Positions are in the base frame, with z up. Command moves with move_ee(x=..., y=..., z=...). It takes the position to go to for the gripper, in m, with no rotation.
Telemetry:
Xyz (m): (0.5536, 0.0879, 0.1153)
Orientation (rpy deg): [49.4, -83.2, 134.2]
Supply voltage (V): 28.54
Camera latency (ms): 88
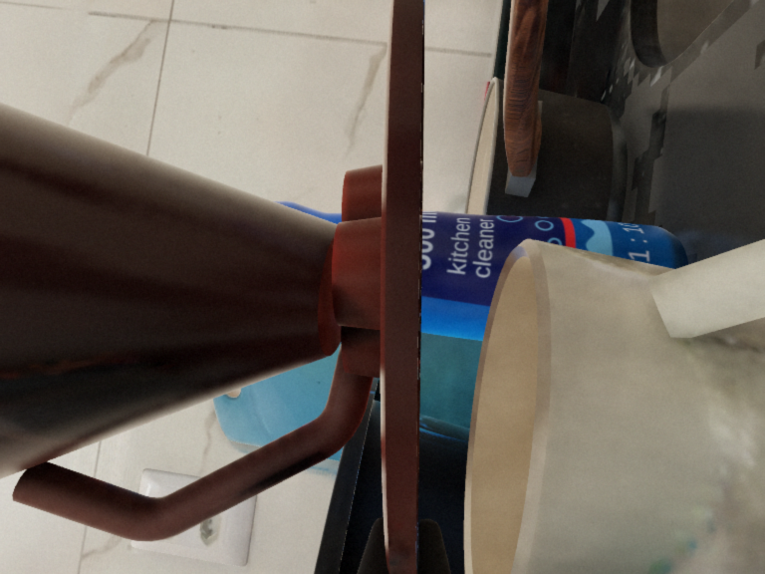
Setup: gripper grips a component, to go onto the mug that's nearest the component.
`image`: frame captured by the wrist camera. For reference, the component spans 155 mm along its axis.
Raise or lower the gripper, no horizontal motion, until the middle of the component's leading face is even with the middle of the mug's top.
move_ee(x=0.5536, y=0.0879, z=0.0943)
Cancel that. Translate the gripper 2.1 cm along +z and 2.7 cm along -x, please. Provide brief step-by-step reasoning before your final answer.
Now at (0.5536, 0.0879, 0.1153)
Move by (-0.0270, 0.0000, 0.0210)
x: 0.5536 - 0.0270 = 0.5266
y: 0.0879 + 0.0000 = 0.0879
z: 0.1153 + 0.0210 = 0.1363
Answer: move_ee(x=0.5266, y=0.0879, z=0.1363)
